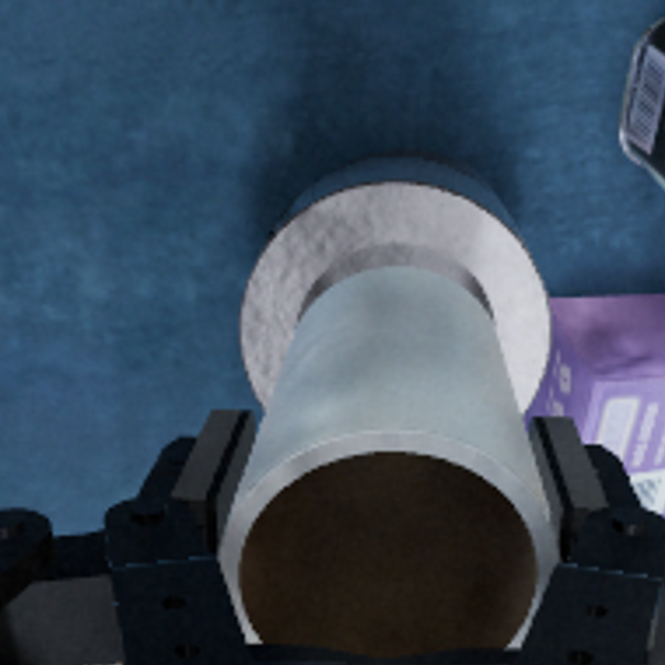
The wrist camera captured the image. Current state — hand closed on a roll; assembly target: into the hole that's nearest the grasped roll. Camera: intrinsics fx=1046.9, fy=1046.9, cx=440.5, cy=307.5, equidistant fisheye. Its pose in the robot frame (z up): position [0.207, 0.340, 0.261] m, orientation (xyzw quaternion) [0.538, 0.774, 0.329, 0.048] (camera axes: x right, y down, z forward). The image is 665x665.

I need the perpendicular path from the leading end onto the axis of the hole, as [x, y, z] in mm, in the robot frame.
[3.0, 0.9, 1.0]
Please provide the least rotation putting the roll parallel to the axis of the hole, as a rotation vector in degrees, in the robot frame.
[0, 1, 0]
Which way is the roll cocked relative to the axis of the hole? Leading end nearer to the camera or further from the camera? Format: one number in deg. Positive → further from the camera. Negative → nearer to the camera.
1
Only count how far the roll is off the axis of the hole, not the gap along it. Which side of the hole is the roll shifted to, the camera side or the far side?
The camera side, 3 mm.
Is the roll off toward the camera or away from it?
toward
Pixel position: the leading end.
(394, 366)
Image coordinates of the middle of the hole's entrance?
(395, 337)
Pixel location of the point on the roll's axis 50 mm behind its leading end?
(391, 454)
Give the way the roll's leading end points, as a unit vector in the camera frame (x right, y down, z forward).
[-0.03, -0.26, 0.97]
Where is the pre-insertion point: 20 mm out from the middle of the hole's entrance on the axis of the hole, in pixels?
(394, 362)
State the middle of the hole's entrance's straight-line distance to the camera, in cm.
26.3 cm
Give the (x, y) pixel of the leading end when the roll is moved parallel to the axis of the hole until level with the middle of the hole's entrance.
(395, 324)
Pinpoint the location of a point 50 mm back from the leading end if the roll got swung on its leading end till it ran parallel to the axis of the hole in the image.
(391, 458)
